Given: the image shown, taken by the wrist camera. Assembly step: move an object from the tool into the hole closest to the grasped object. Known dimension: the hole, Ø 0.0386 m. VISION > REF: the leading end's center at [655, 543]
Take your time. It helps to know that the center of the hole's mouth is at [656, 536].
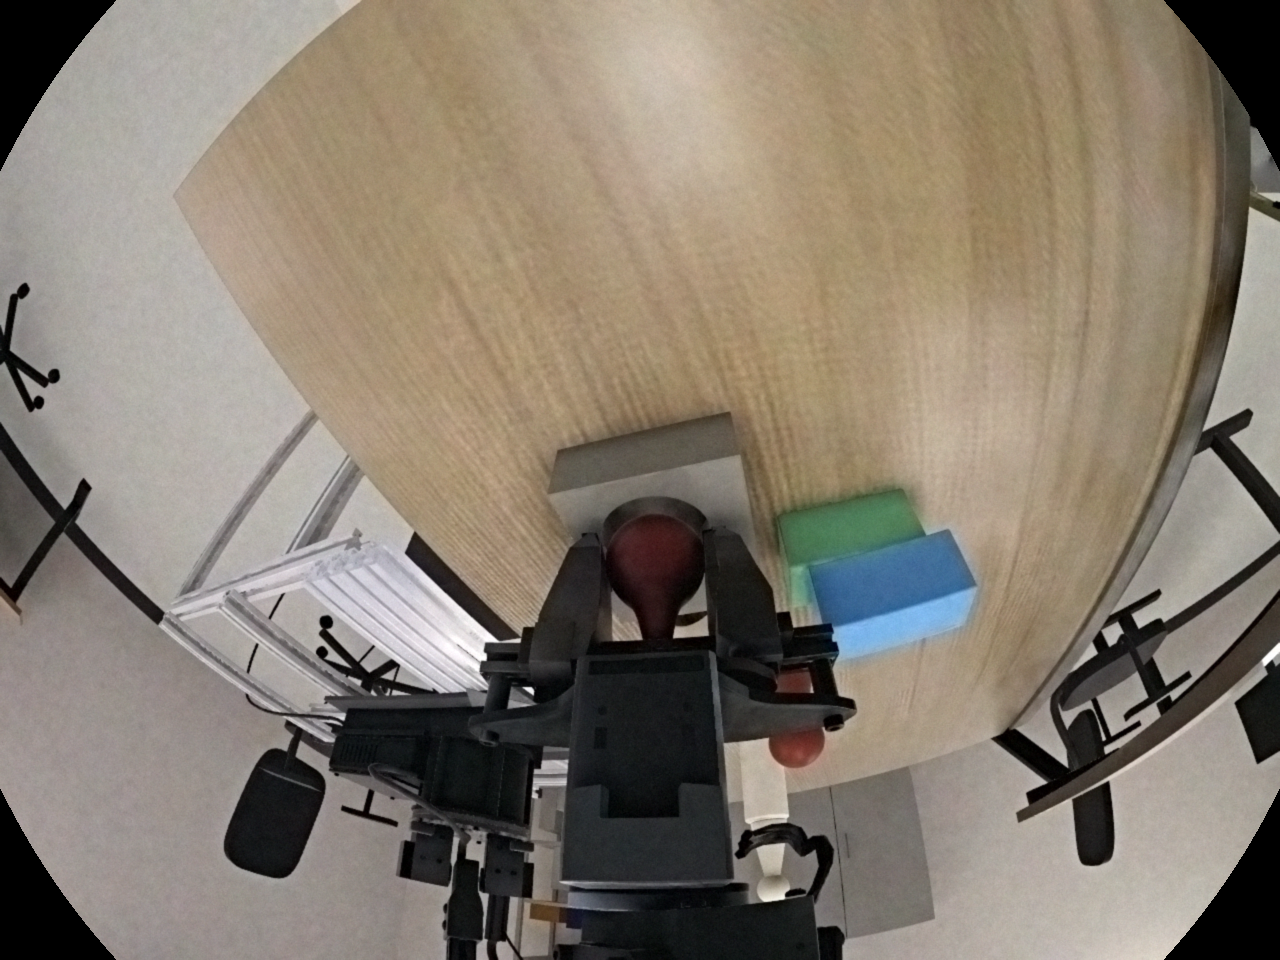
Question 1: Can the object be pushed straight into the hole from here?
No. Swing the object's tail end 3 degrees to the far side, pivoting on its leading end. Then slide it straight in.
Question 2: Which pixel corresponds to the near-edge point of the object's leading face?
[654, 511]
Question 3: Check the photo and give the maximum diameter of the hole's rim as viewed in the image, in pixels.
109
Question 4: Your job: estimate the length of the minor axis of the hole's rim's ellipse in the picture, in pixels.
74
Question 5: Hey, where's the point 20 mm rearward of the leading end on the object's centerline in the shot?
[656, 588]
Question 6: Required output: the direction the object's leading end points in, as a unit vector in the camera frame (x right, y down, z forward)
[0.00, -0.61, 0.79]
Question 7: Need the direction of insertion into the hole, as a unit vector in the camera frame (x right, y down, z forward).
[0.02, -0.66, 0.75]
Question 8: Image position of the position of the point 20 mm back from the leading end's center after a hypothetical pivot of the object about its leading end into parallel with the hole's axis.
[655, 590]
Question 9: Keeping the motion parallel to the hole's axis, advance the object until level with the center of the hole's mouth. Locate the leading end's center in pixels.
[655, 532]
